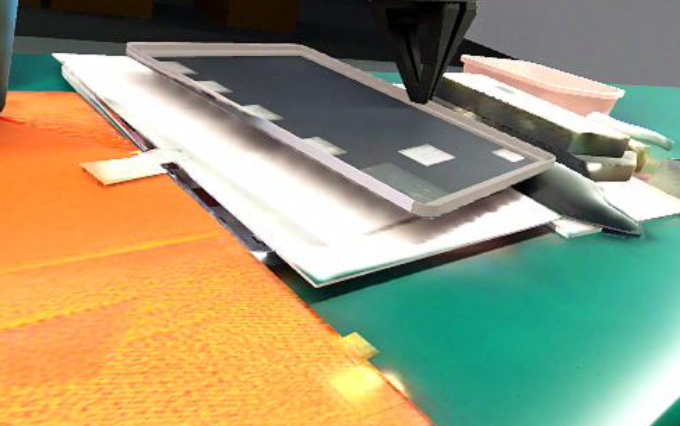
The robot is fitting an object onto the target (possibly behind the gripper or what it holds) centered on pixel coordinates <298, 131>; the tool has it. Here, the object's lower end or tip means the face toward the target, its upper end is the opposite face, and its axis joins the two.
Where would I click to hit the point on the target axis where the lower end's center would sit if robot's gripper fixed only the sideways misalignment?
[302, 109]
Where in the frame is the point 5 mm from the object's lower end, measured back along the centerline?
[343, 105]
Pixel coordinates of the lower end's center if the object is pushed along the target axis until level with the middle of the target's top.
[337, 134]
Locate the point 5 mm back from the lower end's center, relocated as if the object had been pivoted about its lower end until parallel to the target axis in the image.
[343, 105]
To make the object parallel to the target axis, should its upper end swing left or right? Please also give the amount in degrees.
0°
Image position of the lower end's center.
[342, 112]
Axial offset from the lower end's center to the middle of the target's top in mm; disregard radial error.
15.6 mm
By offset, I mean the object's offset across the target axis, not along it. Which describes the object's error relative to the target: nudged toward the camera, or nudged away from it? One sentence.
It's nudged away from the camera.
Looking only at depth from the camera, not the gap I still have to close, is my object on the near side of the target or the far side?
It's on the far side.
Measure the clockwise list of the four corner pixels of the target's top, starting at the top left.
[51, 52], [288, 64], [565, 216], [321, 290]
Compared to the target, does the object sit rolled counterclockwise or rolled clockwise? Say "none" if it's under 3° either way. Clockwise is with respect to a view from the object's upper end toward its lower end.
Counterclockwise
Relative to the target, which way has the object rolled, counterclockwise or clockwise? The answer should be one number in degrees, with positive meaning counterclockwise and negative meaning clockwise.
9
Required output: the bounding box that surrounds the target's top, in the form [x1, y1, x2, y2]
[51, 52, 565, 290]
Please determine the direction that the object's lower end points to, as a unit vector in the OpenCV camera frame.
[-0.24, 0.86, 0.44]
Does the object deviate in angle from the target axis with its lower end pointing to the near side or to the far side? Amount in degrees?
Far side, 1°
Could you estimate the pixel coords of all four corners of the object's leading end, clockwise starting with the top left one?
[121, 54], [299, 53], [554, 168], [423, 224]
